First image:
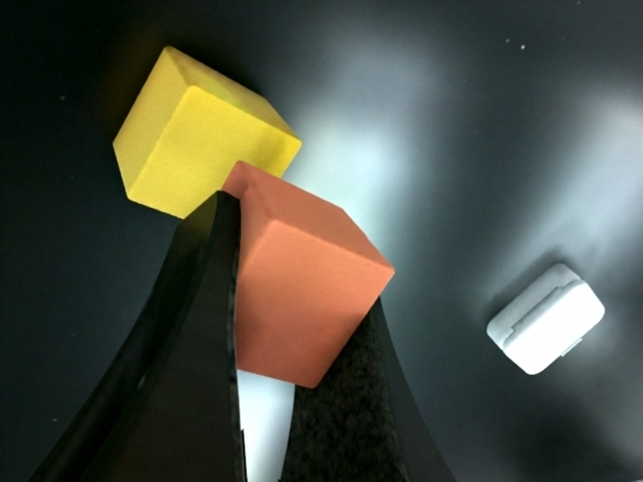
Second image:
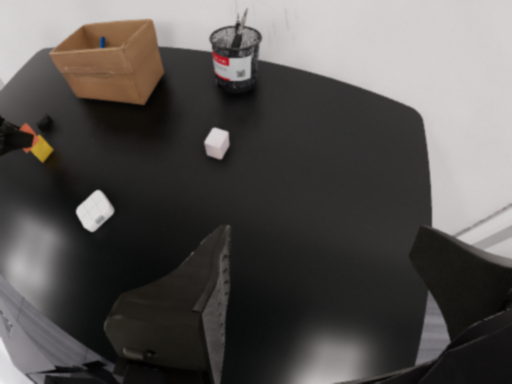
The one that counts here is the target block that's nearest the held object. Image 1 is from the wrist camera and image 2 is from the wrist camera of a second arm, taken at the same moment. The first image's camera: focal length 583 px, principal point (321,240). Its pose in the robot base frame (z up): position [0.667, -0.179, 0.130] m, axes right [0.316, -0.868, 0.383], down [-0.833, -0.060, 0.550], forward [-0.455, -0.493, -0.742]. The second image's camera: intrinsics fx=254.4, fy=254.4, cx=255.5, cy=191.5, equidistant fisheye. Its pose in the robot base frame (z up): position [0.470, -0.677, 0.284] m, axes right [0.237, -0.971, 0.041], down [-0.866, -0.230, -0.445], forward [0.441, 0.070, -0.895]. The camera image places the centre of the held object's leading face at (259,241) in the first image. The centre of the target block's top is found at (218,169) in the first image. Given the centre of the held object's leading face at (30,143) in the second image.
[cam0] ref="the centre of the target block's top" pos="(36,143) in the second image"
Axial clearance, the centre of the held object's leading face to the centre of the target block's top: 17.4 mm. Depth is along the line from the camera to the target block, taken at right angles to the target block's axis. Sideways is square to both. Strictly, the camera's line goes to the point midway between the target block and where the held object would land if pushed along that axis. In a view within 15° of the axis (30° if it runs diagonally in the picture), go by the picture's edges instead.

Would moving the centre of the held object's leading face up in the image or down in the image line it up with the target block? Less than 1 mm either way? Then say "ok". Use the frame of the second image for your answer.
Up
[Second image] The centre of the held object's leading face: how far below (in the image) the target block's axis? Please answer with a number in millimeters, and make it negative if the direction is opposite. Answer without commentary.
7.6
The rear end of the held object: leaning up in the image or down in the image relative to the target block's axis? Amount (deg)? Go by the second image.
Up, 4°
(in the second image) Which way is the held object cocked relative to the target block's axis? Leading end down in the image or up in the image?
Down
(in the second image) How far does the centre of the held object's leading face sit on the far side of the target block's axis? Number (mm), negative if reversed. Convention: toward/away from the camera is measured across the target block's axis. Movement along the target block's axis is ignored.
-11.8
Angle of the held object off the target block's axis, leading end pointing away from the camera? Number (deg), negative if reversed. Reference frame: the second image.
-5
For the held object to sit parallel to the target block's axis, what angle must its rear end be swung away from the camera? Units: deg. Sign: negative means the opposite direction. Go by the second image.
-5
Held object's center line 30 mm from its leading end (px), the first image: (296,307)
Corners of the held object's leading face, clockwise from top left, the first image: (237,157), (344,208), (278,312), (169,276)
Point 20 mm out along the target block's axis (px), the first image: (239,207)
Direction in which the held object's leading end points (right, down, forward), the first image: [-0.35, -0.47, 0.81]
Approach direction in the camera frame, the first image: [-0.38, -0.55, 0.74]
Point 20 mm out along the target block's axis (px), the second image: (30,137)
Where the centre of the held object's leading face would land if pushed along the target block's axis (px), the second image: (36,149)
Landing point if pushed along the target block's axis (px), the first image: (240,207)
